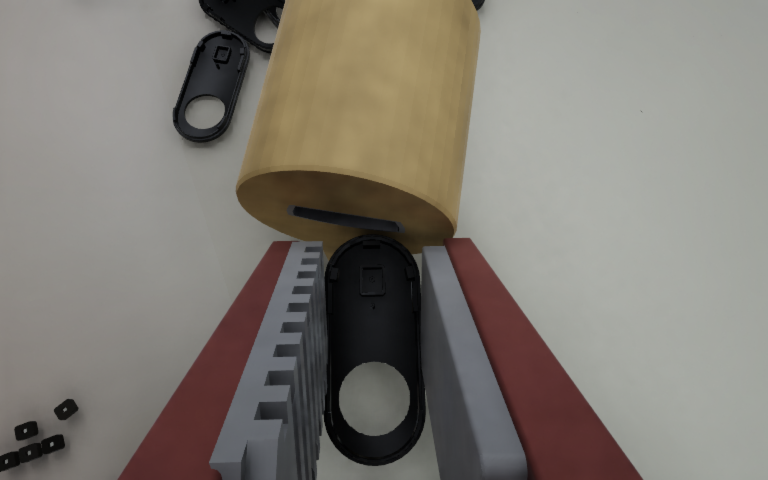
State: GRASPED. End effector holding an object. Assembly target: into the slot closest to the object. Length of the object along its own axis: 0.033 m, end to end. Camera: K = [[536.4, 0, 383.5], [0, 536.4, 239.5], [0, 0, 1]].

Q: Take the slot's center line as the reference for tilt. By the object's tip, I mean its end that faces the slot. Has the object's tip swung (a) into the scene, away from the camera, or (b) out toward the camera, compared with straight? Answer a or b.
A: b
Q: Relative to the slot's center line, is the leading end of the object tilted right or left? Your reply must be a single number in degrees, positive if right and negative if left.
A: -11
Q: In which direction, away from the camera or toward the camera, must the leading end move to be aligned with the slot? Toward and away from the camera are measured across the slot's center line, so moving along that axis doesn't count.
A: toward
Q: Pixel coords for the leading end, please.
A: (371, 234)
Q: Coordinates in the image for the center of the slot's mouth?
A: (345, 220)
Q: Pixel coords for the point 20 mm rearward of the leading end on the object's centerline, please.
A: (373, 369)
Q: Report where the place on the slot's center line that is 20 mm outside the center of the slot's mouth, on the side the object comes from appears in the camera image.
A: (319, 358)
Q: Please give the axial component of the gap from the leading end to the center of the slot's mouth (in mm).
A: 0.2 mm
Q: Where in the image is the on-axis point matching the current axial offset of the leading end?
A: (345, 221)
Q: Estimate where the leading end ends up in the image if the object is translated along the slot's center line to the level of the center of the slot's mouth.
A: (371, 232)
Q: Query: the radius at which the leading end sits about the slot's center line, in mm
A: 5.4 mm
